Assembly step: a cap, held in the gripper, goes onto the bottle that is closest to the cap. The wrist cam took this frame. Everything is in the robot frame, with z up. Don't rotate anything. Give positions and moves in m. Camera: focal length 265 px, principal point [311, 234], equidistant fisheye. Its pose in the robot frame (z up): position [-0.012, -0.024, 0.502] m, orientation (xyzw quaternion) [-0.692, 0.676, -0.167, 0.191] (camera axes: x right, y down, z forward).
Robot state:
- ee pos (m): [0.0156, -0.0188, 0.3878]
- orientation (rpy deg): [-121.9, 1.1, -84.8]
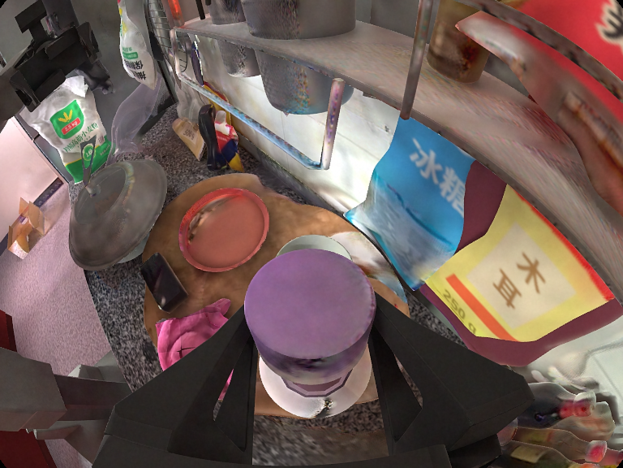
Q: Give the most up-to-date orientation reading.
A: [-121.9, 1.1, -84.8]

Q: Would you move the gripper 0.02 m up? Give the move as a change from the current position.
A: [0.0000, 0.0000, 0.0200]
